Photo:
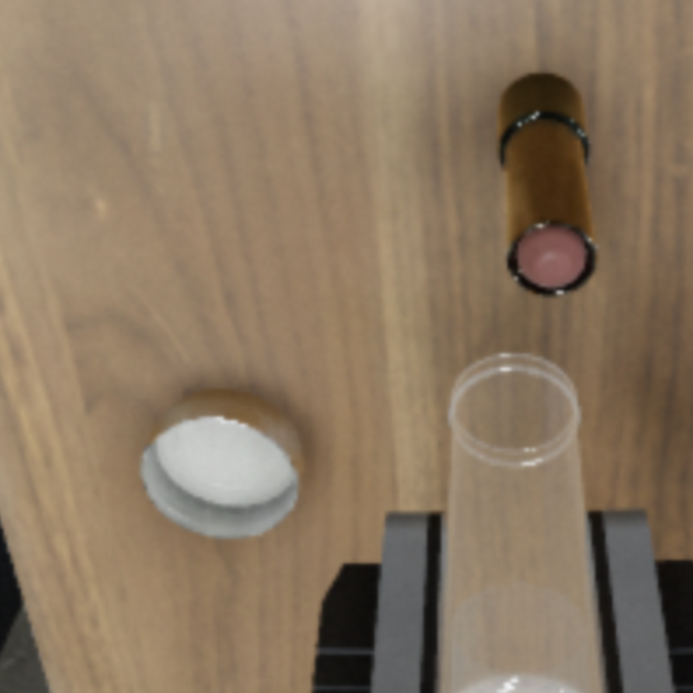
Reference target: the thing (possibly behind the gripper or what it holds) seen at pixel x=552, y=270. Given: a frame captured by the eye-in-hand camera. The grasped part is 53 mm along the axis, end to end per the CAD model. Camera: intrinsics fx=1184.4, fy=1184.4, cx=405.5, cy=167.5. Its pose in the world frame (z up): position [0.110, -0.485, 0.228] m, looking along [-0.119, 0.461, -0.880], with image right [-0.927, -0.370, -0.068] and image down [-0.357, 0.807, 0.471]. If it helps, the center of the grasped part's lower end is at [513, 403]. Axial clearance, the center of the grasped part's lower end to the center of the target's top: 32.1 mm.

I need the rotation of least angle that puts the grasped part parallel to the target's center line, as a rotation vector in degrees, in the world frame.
[1, 1, 0]
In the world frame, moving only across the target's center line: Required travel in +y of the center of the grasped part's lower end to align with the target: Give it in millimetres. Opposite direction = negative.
-4.3
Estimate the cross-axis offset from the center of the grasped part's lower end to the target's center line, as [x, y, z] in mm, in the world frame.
[-5.5, -4.3, 0.0]
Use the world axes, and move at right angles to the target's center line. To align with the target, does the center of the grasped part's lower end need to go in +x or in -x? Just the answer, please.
-x
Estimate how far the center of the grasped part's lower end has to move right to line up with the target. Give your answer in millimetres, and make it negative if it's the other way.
6.8
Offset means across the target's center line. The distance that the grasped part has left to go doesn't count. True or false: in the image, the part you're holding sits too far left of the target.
True
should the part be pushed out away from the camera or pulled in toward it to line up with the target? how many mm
pulled in toward the camera, 1.3 mm
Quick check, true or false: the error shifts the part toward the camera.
False
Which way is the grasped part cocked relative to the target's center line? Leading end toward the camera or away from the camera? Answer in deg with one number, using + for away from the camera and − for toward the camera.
-1
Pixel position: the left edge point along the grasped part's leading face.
[450, 405]
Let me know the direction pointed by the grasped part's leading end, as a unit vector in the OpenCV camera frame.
[0.06, -0.49, 0.87]
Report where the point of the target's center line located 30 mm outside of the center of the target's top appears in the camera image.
[561, 385]
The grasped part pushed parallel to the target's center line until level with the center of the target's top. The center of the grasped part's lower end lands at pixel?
[511, 278]
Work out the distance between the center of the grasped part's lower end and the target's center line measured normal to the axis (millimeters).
7.0 mm
